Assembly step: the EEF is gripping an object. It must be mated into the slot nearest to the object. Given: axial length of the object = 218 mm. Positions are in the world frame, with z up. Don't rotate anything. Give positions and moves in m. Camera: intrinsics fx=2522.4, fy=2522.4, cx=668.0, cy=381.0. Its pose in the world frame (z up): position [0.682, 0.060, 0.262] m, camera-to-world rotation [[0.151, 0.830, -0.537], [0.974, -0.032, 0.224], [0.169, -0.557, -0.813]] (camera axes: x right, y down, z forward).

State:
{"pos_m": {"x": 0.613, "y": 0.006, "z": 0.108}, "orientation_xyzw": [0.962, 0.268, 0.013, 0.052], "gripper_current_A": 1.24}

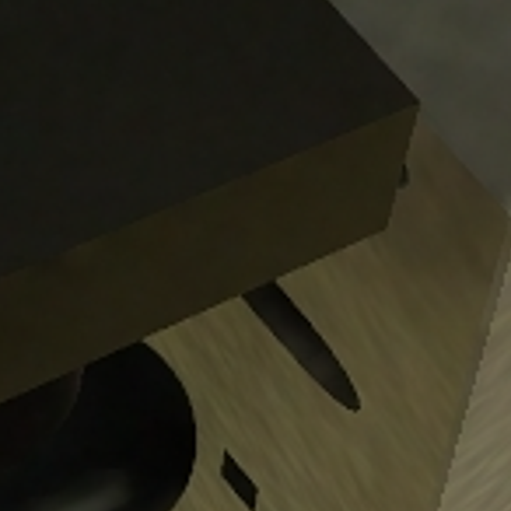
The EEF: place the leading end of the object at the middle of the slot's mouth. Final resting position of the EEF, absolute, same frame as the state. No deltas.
{"x": 0.606, "y": 0.013, "z": 0.107}

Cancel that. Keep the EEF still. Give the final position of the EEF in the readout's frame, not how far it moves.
{"x": 0.613, "y": 0.006, "z": 0.108}
